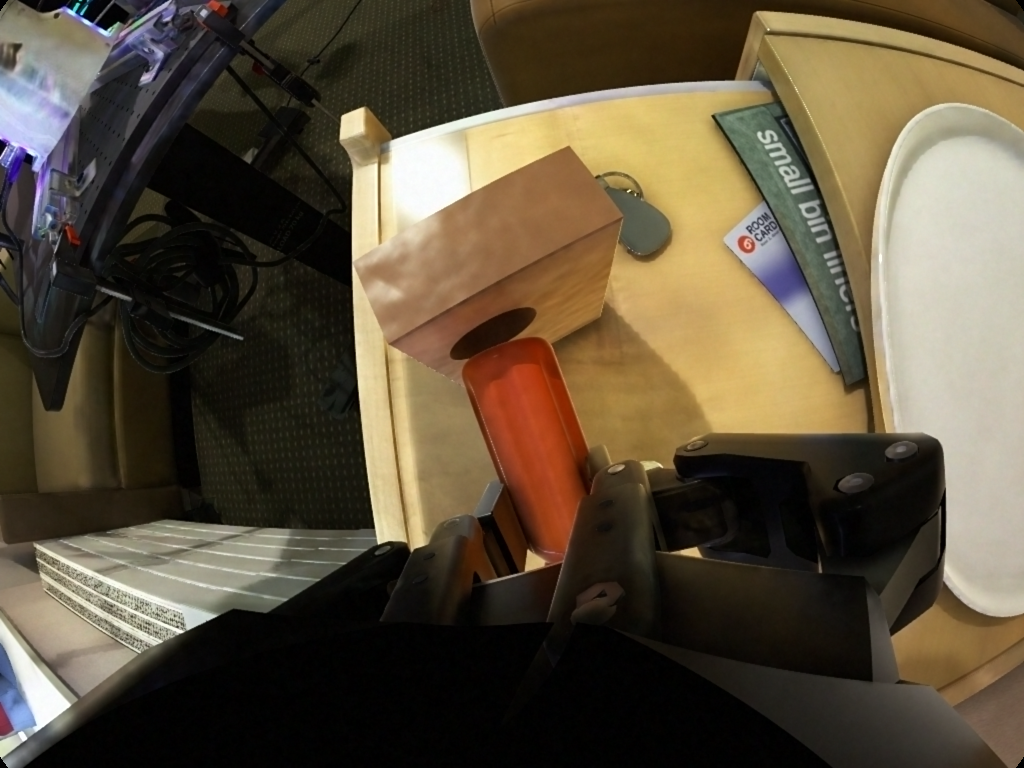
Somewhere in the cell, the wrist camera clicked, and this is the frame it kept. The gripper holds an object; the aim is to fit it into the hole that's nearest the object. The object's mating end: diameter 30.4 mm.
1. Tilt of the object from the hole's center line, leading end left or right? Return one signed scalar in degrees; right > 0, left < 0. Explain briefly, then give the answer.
Leading end at (502,349)
50 mm back along its center line: (554,496)
If it were straight, that would be at (577,488)
The difference has a component of 24.5 px left
At about 3.2 px/mm, that's 24.5 / 3.2 = 7.7 mm
Its back end leans asin(7.7 / 50) = 9° that way, so its leading end points right
Answer: 9
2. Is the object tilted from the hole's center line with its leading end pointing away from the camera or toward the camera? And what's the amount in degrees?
6° toward
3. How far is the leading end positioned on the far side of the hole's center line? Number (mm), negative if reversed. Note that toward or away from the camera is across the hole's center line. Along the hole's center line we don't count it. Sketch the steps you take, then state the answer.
Leading end at (502,349), hole at (493,334)
Gap along the axis ≈ 6.7 mm
Pushed straight in, it lands at (492,332)
Its miss has a component of 2.9 px toward the camera
Scale that way ≈ 0.91 px/mm
Offset = 2.9 / 0.91 = 3.2 mm
Answer: -3.2
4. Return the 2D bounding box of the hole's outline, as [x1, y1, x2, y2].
[449, 307, 536, 359]
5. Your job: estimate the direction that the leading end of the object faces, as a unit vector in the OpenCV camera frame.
[-0.33, -0.94, 0.08]
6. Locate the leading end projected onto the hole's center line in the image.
(503,351)
